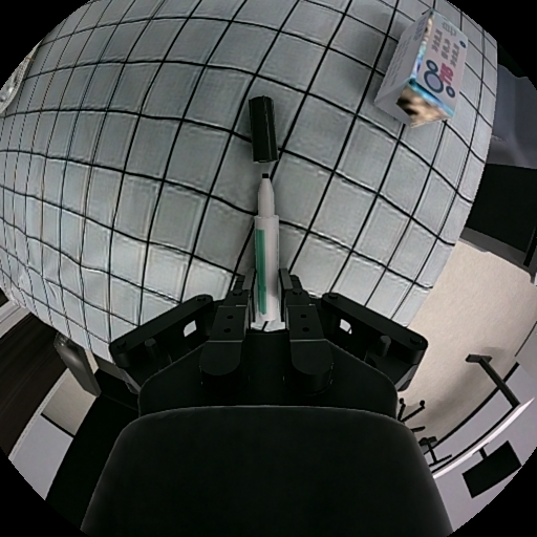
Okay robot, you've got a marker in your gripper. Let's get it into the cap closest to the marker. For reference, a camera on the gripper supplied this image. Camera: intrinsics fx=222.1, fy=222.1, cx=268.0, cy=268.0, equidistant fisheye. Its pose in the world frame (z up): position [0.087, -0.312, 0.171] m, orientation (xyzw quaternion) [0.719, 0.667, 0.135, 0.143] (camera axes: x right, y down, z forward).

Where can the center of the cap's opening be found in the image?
(265, 161)

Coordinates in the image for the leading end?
(265, 173)

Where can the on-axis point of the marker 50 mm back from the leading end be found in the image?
(267, 250)

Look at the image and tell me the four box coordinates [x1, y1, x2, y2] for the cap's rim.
[257, 160, 274, 162]

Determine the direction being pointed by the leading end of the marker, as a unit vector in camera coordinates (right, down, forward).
[-0.02, -0.93, -0.37]

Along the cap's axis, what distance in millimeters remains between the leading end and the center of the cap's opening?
7.6 mm

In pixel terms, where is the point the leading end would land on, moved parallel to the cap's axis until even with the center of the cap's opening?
(264, 161)

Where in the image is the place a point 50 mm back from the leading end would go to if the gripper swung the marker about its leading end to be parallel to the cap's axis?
(271, 249)

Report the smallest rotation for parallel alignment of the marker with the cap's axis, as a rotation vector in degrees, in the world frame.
[0, 1, 3]

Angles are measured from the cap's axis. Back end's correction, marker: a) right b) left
a

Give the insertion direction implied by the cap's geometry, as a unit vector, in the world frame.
[-1.00, 0.00, 0.00]

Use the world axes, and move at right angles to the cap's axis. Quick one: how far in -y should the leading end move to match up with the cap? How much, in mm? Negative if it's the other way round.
-0.8
